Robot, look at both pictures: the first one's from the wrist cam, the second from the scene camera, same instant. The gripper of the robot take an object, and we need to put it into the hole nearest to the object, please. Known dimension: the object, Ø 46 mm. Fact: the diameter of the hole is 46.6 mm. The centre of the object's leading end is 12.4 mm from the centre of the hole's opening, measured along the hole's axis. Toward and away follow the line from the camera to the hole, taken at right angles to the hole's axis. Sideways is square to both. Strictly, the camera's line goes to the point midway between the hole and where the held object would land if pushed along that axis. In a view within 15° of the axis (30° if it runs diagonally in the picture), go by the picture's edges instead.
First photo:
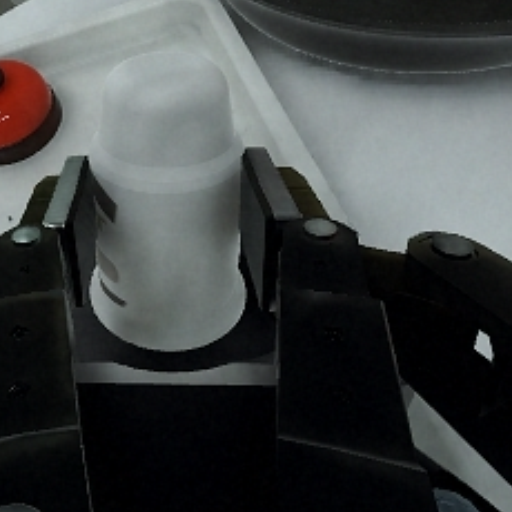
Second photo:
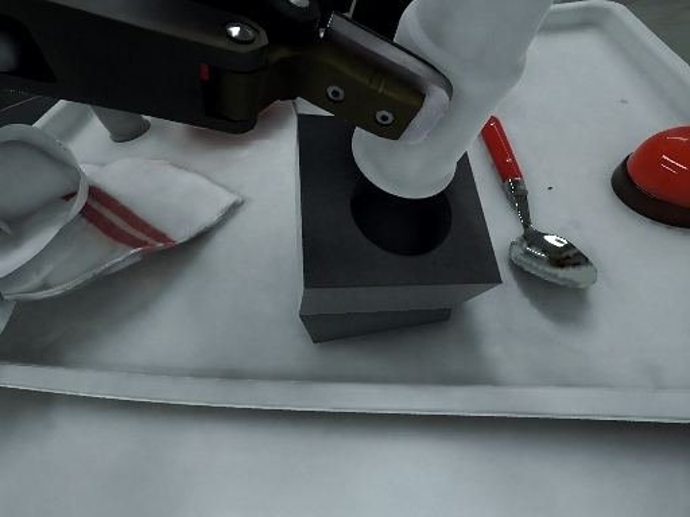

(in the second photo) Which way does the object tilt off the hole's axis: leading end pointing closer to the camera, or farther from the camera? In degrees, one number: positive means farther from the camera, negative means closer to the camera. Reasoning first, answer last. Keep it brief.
If it were straight, the object would be seen about 45° from end-on
It's seen about 46° from end-on
Its rear end leans 46 - 45 = 1° farther from the camera, so its leading end points closer to the camera
=> -1
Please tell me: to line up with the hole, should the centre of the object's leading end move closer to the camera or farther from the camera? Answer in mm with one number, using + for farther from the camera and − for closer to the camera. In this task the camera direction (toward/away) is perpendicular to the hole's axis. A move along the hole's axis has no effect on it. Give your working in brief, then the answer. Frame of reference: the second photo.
The second photo: leading end at (404, 152), hole at (402, 207)
The first photo: leading end at (166, 288), hole at (221, 299)
Let g be the gap along the axis, d the offset away from the second photo's camera, and s the offset to the right in the second photo
s ≈ -10.7 mm
In the second photo it looks 19.9 mm out along the axis: 0.6 g + 0.8 d + 0.05 s = 19.9
In the first photo it looks -16.1 mm across the axis (right is positive): -1.0 d - 0.01 s = -16.1
Solving: g = 12.4 mm, d = 16.2 mm
=> -16.2
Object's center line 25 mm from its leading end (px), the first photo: (165, 221)
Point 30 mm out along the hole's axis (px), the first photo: (227, 226)
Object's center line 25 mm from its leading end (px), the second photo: (429, 105)
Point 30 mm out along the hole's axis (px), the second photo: (429, 163)
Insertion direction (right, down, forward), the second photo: [-0.17, 0.38, 0.91]
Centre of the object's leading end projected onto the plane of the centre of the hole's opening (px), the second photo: (395, 170)
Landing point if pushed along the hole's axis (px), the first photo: (166, 316)
